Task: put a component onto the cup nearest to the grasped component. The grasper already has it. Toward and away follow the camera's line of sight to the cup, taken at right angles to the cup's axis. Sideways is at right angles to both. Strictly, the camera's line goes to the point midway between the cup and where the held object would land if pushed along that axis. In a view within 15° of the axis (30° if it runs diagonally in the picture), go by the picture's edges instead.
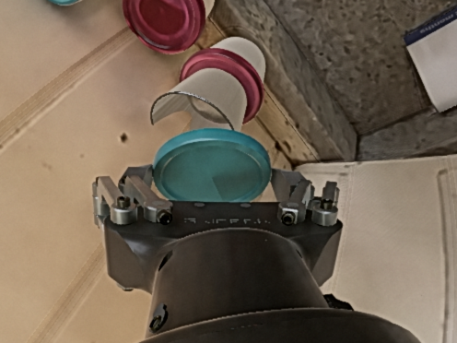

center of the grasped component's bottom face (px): [211, 170]
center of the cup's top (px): [191, 132]
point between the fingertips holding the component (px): [210, 168]
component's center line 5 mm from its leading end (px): [211, 176]
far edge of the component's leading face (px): [193, 200]
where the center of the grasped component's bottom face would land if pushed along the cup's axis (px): [228, 140]

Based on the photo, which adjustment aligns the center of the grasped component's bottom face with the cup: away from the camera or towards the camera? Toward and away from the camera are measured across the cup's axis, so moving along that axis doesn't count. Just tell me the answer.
away

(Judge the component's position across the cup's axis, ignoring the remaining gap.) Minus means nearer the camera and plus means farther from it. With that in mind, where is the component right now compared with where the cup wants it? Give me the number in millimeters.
-15.5 mm

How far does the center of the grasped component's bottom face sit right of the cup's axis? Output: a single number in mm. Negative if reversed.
27.3

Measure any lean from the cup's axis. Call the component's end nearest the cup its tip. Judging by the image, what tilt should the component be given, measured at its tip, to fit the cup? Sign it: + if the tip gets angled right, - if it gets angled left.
23°

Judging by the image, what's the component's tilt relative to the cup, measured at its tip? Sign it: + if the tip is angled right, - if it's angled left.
-23°
